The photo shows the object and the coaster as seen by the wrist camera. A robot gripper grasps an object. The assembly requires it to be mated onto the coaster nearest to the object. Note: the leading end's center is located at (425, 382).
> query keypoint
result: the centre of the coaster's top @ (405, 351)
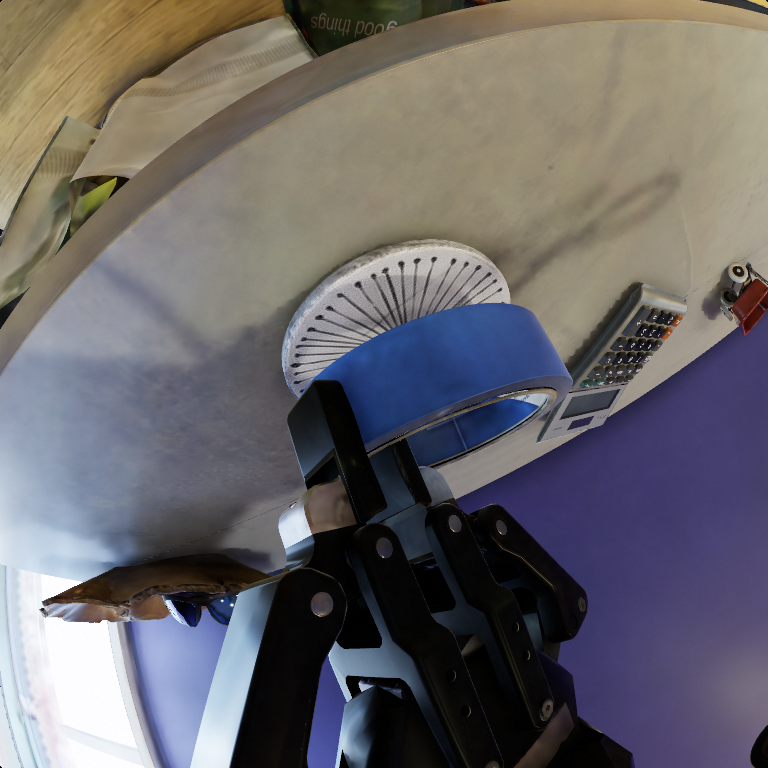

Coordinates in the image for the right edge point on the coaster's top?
(511, 299)

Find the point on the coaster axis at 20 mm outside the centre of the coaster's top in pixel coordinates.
(423, 388)

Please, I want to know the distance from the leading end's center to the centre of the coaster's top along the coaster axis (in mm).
24.8 mm

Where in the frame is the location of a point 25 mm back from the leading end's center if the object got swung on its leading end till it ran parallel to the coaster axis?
(454, 440)

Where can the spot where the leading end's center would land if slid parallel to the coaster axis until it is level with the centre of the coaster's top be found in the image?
(402, 334)

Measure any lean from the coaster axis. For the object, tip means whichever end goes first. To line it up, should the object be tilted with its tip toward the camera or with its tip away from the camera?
Tilt it 10.3° with its tip away from the camera.

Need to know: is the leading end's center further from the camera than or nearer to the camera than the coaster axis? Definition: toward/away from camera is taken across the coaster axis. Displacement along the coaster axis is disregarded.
Nearer

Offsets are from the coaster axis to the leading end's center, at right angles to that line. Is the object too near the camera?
Yes

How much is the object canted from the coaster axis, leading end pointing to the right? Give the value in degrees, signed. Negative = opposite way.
+3.6

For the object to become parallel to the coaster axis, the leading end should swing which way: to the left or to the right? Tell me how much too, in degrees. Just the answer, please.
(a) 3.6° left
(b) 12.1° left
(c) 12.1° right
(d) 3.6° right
a

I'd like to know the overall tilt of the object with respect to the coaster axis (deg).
10.9°
